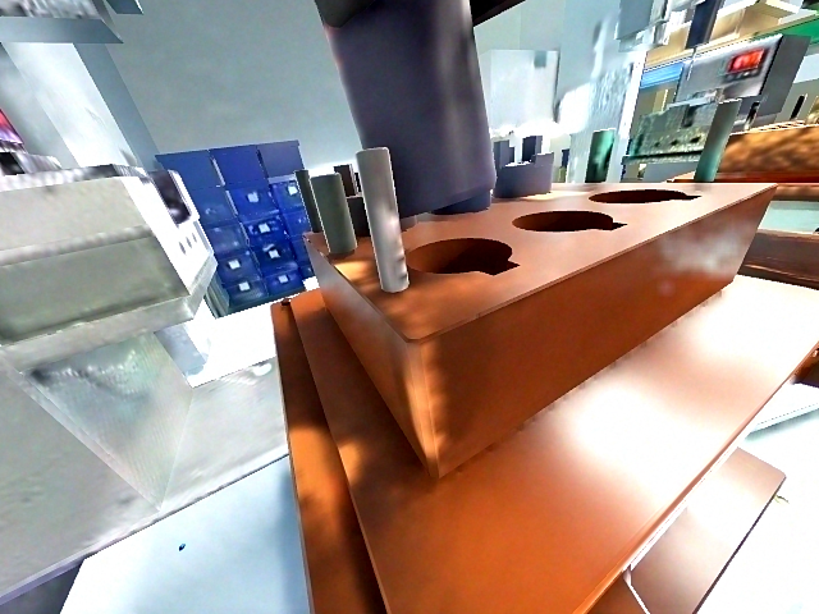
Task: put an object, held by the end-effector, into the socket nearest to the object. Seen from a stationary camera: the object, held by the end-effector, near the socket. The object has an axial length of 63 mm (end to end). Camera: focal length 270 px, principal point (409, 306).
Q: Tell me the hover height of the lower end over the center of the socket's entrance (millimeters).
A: 13.2

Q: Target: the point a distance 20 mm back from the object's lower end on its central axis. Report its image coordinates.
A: (418, 115)

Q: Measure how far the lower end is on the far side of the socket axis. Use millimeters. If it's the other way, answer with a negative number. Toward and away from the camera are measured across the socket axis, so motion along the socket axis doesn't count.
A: 3.0

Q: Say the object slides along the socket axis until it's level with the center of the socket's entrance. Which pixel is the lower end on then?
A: (443, 252)

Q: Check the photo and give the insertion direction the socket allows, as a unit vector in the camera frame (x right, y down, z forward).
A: [0.14, 0.87, 0.48]

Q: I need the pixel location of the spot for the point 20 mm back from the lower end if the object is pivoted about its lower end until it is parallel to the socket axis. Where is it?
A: (432, 109)

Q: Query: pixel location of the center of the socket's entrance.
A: (461, 254)

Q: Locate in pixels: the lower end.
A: (439, 203)

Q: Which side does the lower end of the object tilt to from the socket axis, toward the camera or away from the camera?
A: Toward

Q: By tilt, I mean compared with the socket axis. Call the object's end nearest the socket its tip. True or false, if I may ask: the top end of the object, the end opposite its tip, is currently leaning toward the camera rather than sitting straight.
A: False

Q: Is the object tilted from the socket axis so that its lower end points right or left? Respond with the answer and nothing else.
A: Right
